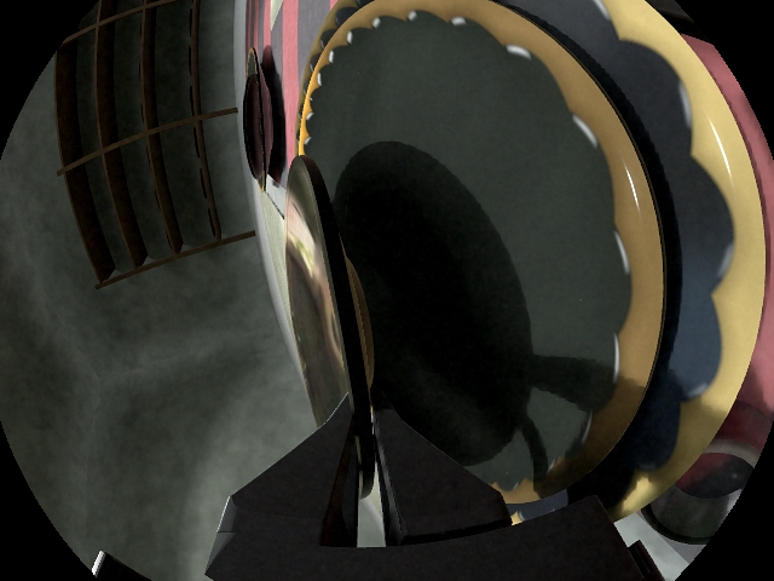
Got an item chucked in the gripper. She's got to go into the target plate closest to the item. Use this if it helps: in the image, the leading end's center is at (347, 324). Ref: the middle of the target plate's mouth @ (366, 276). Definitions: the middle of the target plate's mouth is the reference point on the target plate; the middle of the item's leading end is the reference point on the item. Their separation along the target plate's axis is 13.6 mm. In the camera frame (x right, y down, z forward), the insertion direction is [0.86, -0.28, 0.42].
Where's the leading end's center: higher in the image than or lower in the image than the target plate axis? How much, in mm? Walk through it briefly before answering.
Leading end at (347, 324), target plate at (366, 276)
Gap along the axis ≈ 13.6 mm
Pushed straight in, it lands at (365, 318)
Its miss has a component of 39.3 px down in the image
Scale that way ≈ 1.54 px/mm
Offset = 39.3 / 1.54 = 25.5 mm
=> lower, 25.5 mm

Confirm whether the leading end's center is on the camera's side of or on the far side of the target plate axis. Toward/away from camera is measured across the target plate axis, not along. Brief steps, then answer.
Leading end at (347, 324), target plate at (366, 276)
Gap along the axis ≈ 13.6 mm
Pushed straight in, it lands at (365, 318)
Its miss has a component of 14.3 px away from the camera
Scale that way ≈ 0.53 px/mm
Offset = 14.3 / 0.53 = 27.0 mm
=> far side

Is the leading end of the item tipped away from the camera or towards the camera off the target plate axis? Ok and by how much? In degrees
towards, 1°

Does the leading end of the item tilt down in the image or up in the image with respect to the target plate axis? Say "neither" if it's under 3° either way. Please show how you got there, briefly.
Leading end at (347, 324)
30 mm back along its center line: (304, 331)
If it were straight, that would be at (306, 338)
The difference has a component of 7.4 px up in the image
At about 1.53 px/mm, that's 7.4 / 1.53 = 4.8 mm
Its tail end leans asin(4.8 / 30) = 9° that way, so its leading end points down in the image
=> down
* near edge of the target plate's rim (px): (605, 153)
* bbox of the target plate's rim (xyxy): [301, 6, 628, 491]
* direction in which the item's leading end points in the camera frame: [0.91, -0.13, 0.40]
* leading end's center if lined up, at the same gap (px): (346, 282)
